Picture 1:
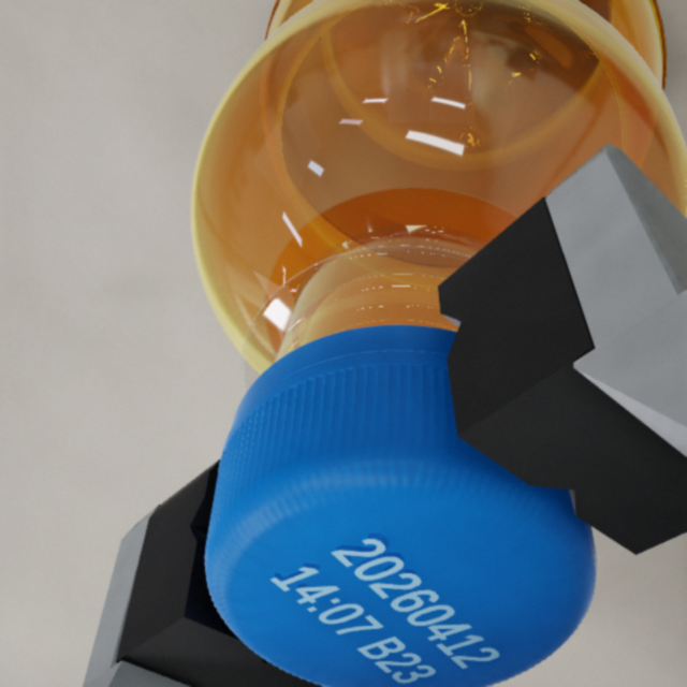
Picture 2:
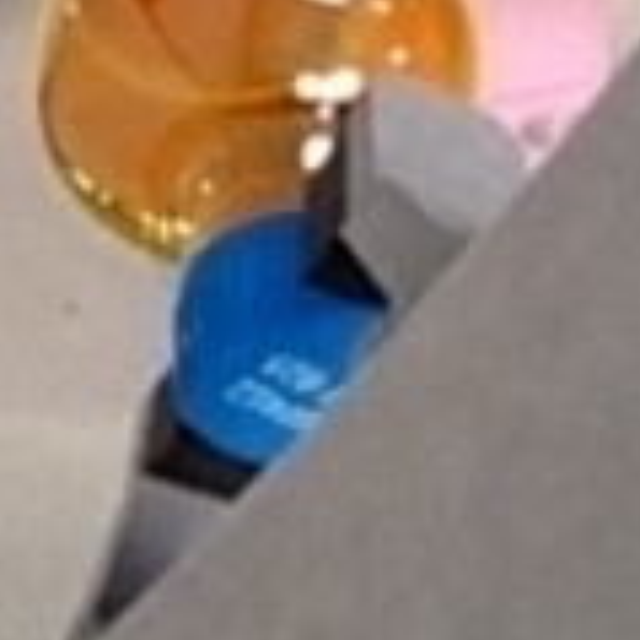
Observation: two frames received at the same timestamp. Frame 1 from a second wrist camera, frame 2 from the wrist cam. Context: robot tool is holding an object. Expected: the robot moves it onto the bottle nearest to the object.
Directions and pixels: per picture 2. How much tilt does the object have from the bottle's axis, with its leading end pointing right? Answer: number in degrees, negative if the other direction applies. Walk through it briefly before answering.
Leading end at [304, 295]
10 mm back along its center line: [309, 368]
If it were straight, that would be at [319, 367]
The difference has a component of 10.8 px left
At about 9.77 px/mm, that's 10.8 / 9.77 = 1.1 mm
Its tail end leans asin(1.1 / 10) = 6° that way, so its leading end points right
=> 6
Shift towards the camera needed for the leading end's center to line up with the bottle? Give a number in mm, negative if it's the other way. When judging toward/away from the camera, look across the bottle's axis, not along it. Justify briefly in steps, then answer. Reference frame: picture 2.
Picture 2: leading end at [304, 295], bottle at [295, 265]
Picture 1: leading end at [397, 455], bottle at [405, 422]
Let g be the gap along the axis, d the offset away from picture 2's camera, and s the offset to the right in picture 2
s ≈ 0.3 mm
In picture 2 it looks 3.4 mm out along the axis: 0.74 g + 0.67 d = 3.4
In picture 1 it looks 2.8 mm out along the axis: 0.68 g - 0.73 d - 0.03 s = 2.8
Solving: g = 4.4 mm, d = 0.2 mm
=> 0.2
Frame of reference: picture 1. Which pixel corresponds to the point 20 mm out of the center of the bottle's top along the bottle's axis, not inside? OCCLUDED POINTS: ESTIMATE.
[376, 621]
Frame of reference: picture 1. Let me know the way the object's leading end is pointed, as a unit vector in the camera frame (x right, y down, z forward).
[0.06, -0.62, 0.78]
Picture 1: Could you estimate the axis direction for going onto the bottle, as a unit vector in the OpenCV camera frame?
[0.16, -0.60, 0.78]
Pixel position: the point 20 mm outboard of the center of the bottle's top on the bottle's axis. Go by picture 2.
[325, 410]
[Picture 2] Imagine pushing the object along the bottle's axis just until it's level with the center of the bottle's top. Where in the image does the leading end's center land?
[298, 265]
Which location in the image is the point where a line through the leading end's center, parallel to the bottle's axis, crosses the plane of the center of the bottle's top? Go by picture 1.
[403, 419]
